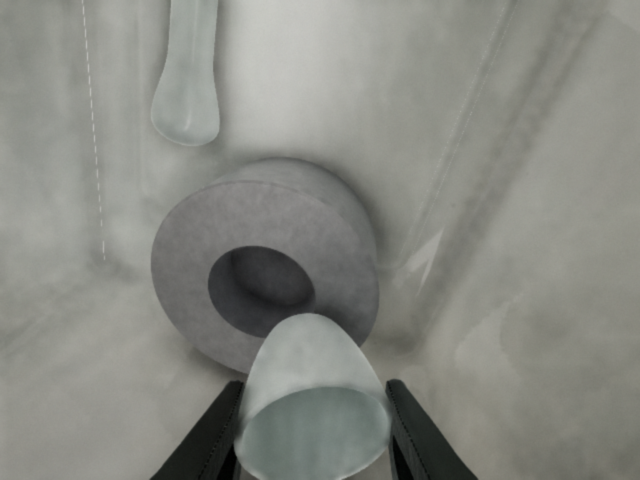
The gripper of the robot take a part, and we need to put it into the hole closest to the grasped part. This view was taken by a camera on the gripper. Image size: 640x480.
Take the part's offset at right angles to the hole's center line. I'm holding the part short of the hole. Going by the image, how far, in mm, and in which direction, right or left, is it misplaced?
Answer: 21.5 mm, right
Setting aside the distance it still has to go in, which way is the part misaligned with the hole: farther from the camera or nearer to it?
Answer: Farther
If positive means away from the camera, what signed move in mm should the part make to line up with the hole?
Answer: -9.5 mm
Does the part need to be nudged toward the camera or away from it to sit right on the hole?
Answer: Toward it
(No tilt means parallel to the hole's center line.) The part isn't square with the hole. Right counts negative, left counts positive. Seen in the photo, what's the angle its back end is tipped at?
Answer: -14°
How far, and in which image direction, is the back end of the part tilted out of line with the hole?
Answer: 14° to the right
